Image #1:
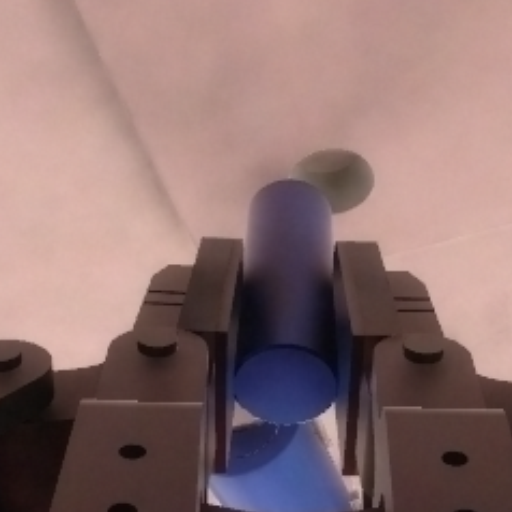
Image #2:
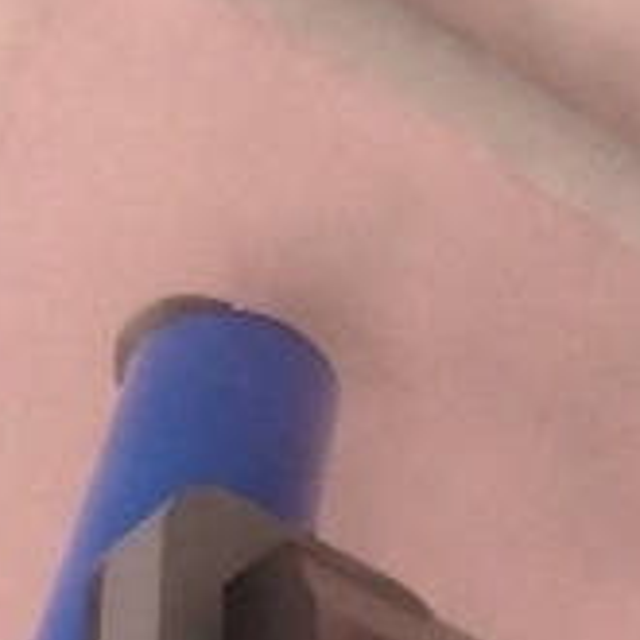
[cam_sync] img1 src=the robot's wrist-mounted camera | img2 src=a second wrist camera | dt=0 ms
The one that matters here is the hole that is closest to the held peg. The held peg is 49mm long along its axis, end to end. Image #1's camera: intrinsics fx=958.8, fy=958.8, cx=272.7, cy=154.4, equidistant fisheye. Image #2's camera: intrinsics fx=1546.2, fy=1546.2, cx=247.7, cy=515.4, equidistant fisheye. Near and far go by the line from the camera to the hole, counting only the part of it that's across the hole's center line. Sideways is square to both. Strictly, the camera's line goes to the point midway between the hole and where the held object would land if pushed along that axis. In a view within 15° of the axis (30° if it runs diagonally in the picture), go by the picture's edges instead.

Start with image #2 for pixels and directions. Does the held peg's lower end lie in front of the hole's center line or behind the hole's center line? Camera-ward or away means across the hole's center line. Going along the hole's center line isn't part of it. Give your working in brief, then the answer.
Image #2: leading end at (234, 392), hole at (209, 389)
Image #1: leading end at (289, 214), hole at (331, 183)
Let g be the gap along the axis, d the offset away from image #2's camera, and s the offset to the right in image #2
s ≈ 1.7 mm
In image #2 it looks -0.8 mm out along the axis: 0.65 g + 0.76 d - 0.01 s = -0.8
In image #1 it looks -8.6 mm across the axis (right is positive): 1.0 d - 0.05 s = -8.6
Solving: g = 8.8 mm, d = -8.5 mm
=> In front
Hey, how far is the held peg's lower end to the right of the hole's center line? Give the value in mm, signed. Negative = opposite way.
+1.7
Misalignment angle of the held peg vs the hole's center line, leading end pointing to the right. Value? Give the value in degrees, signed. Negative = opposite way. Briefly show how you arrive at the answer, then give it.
Leading end at (234, 392)
10 mm back along its center line: (210, 483)
If it were straight, that would be at (181, 469)
The difference has a component of 31.9 px to the right
At about 14.63 px/mm, that's 31.9 / 14.63 = 2.2 mm
Its tail end leans asin(2.2 / 10) = 13° that way, so its leading end points to the left
=> -13
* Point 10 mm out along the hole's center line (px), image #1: (336, 217)
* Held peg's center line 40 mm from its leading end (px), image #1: (286, 348)
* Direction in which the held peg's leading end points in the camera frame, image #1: [0.03, -0.46, 0.89]
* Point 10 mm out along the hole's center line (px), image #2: (160, 457)
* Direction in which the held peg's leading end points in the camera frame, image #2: [0.16, -0.68, 0.72]
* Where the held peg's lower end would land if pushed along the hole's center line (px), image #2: (276, 333)
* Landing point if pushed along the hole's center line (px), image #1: (286, 184)
